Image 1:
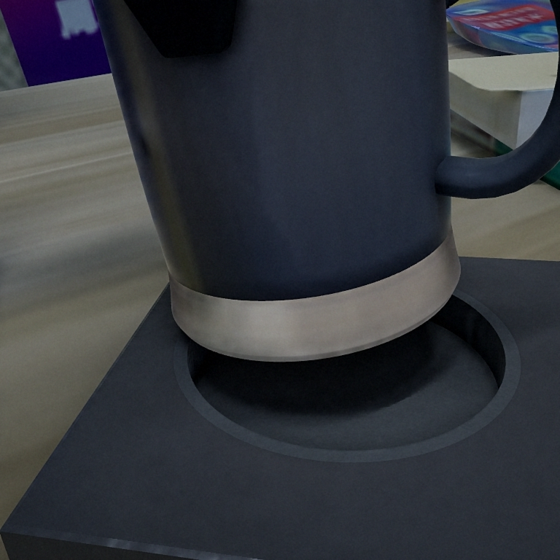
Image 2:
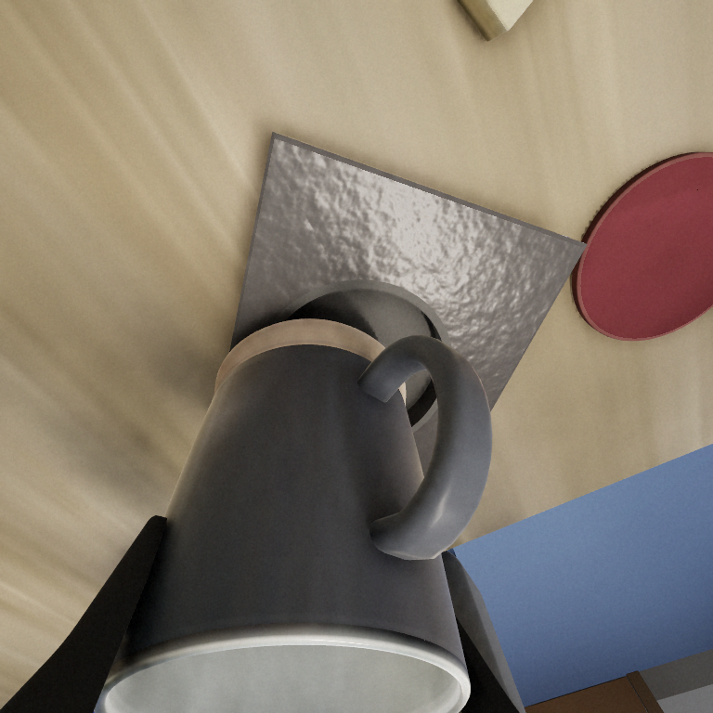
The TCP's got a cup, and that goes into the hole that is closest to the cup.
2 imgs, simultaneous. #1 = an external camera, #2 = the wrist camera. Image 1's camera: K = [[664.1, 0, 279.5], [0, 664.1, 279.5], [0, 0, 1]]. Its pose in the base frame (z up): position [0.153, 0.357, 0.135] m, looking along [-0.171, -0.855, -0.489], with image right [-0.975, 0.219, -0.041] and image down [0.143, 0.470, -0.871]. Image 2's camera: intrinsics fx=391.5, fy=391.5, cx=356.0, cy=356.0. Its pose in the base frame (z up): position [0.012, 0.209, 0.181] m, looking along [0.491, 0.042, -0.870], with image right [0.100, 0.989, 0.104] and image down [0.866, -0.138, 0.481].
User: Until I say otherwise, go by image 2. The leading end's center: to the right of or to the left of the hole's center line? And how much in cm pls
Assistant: left, 2.01 cm
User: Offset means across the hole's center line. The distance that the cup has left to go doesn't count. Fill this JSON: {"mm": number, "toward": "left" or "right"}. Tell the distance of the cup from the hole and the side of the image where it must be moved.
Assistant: {"mm": 20.1, "toward": "right"}
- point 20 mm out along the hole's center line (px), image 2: (360, 403)
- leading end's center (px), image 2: (312, 397)
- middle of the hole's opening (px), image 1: (342, 342)
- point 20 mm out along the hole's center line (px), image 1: (343, 277)
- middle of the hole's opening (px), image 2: (355, 377)
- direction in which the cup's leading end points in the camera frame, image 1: [0.17, 0.88, 0.44]
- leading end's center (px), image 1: (313, 286)
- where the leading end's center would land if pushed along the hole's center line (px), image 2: (312, 388)
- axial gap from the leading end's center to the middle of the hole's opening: 0.66 cm
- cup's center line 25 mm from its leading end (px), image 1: (300, 207)
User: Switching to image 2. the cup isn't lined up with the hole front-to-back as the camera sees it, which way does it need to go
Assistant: forward, toward the camera
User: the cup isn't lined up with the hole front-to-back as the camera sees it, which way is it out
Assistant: back, away from the camera
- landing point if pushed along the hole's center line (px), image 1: (314, 306)
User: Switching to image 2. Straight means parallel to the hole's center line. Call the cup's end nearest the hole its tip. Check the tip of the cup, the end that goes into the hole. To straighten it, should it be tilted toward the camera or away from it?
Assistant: Away from it
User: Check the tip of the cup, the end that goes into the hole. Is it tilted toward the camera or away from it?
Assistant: Toward the camera
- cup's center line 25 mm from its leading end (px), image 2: (309, 440)
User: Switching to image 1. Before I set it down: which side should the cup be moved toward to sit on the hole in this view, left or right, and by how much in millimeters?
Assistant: Right, 8.0 millimeters
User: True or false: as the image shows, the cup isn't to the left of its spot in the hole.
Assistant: False
